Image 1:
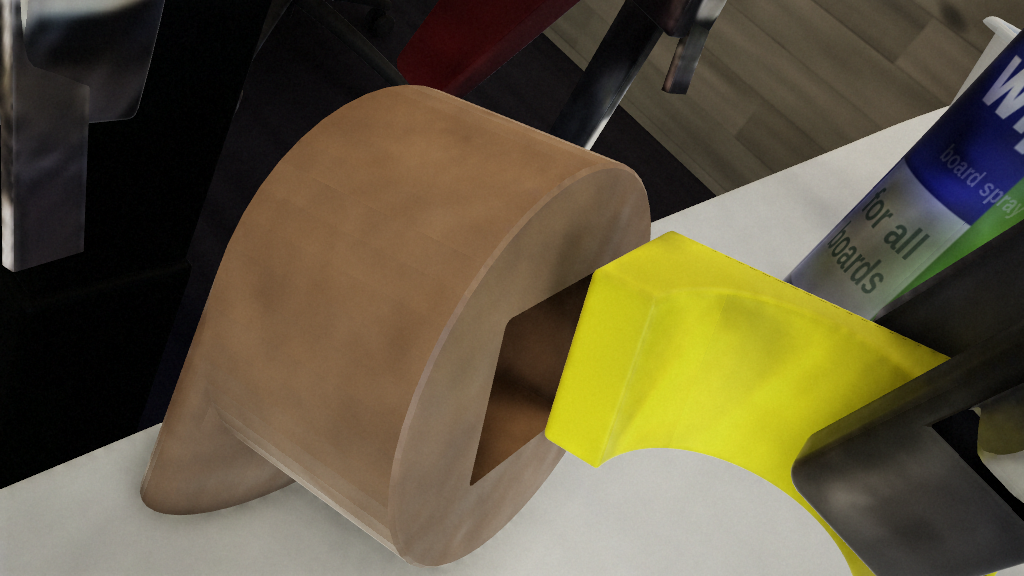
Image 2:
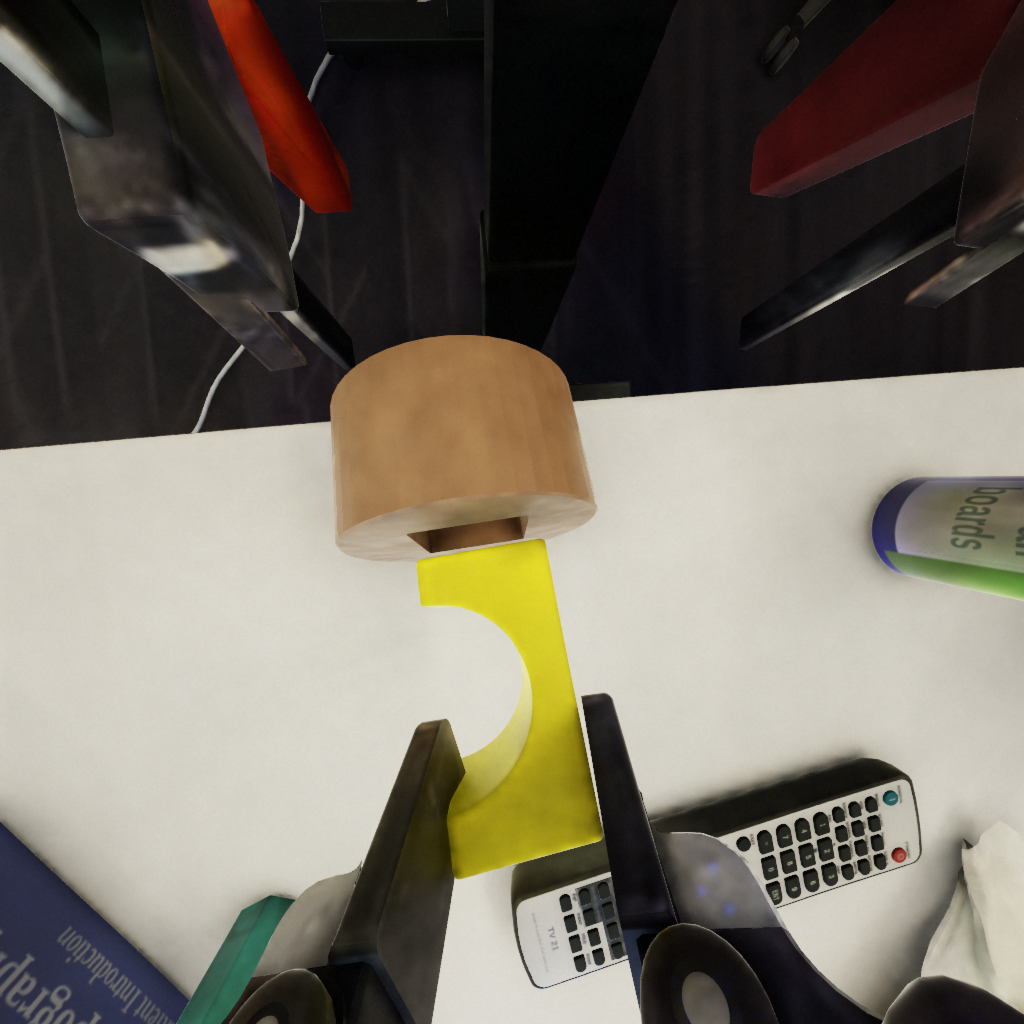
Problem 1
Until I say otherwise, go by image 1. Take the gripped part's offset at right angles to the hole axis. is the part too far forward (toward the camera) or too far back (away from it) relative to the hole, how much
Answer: too far forward, 5.0 mm

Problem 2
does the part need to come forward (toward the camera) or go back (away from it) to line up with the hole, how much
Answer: back, 5.0 mm

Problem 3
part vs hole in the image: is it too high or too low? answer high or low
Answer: high

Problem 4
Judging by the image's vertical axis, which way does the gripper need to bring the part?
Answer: Down

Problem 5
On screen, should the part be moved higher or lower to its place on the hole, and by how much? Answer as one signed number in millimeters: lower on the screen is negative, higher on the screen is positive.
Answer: -11.7 mm
